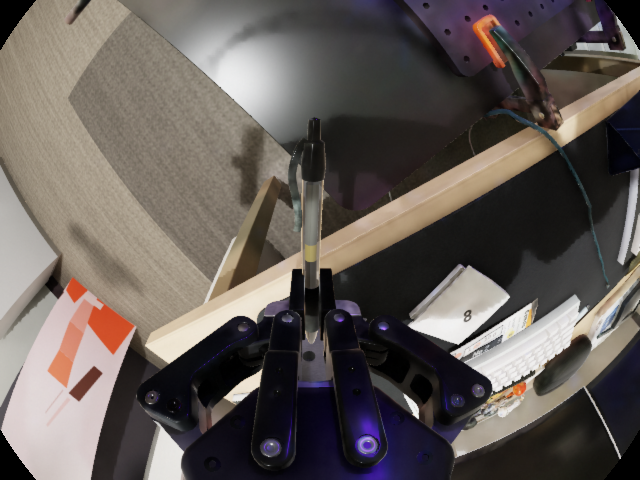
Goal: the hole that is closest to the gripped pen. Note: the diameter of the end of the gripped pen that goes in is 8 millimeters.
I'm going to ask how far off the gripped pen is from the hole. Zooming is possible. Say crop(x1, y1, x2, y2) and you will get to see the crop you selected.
crop(250, 270, 350, 370)
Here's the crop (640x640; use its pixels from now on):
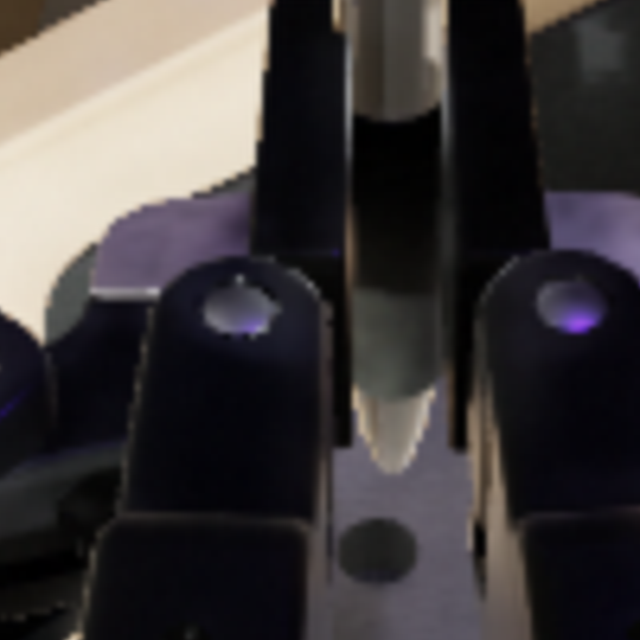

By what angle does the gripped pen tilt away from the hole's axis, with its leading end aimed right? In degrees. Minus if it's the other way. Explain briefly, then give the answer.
Leading end at (391, 459)
50 mm back along its center line: (394, 130)
If it were straight, that would be at (384, 131)
The difference has a component of 9.6 px right
At about 10.99 px/mm, that's 9.6 / 10.99 = 0.9 mm
Its back end leans asin(0.9 / 50) = 1° that way, so its leading end points left
Answer: -1
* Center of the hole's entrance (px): (377, 551)
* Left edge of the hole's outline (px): (335, 552)
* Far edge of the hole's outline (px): (376, 518)
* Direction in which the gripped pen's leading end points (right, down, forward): [-0.03, 0.86, 0.51]
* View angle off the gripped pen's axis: 37°
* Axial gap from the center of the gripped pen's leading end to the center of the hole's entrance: 16.0 mm
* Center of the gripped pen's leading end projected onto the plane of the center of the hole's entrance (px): (393, 537)
